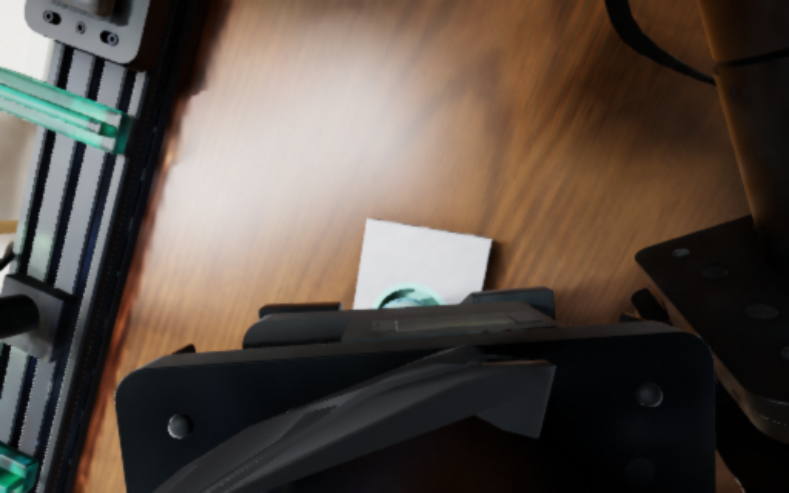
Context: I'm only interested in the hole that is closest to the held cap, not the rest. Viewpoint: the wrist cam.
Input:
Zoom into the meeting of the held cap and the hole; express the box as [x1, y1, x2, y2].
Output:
[340, 250, 500, 410]
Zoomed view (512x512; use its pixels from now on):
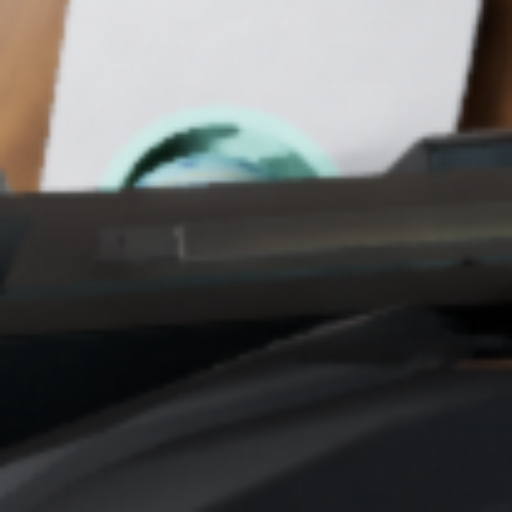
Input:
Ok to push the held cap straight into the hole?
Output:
Not yet. Swing the held cap's tail end 5.9° to the left, pivoting on its leading end. Move the held cap 2.2 mm nearer to the camera. Then slide it straight in.
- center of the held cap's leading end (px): (212, 255)
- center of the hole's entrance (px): (223, 235)
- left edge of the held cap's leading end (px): (107, 234)
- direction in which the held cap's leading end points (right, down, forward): [0.01, -0.10, 1.00]
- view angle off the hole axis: 20.0°
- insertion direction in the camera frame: [0.12, -0.10, 0.99]
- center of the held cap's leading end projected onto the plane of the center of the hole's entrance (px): (214, 246)
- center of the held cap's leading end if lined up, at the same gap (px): (221, 244)
